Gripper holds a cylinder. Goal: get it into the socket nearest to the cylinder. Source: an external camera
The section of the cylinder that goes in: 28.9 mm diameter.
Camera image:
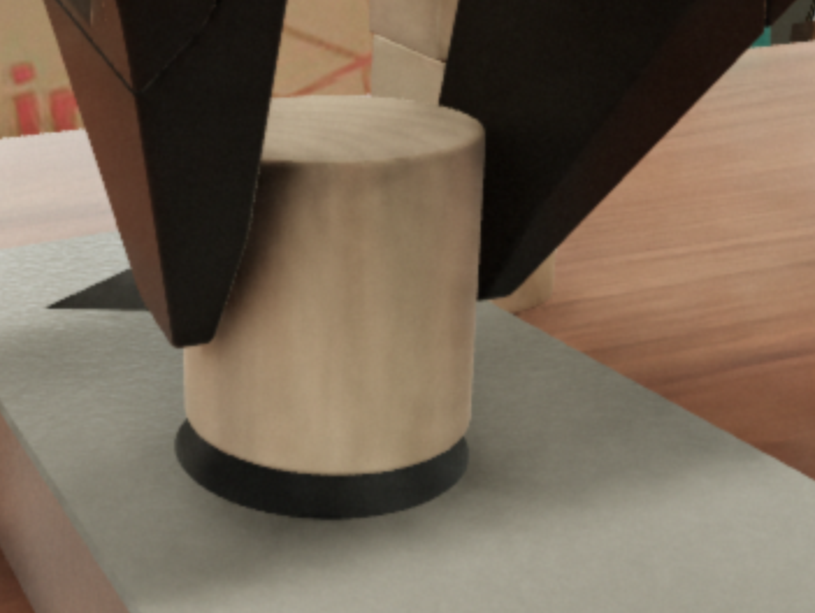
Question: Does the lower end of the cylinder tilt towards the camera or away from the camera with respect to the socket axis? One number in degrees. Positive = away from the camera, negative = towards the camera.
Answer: -0.9
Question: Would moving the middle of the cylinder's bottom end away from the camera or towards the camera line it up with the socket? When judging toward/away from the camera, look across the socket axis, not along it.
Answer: Away
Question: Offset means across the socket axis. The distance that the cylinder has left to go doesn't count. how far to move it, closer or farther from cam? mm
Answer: farther, 2.5 mm
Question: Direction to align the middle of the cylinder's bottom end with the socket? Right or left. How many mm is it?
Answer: Left, 0.6 mm
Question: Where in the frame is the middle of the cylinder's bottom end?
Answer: (324, 410)
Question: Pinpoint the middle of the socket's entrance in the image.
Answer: (318, 443)
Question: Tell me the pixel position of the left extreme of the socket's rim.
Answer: (174, 438)
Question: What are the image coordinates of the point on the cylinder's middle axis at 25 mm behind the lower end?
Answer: (330, 175)
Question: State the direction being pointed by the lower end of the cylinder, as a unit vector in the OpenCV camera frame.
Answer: [0.04, 0.94, 0.34]
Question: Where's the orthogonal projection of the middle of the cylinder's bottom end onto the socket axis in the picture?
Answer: (319, 399)
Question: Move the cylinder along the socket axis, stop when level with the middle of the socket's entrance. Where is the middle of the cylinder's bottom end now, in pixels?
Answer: (324, 454)
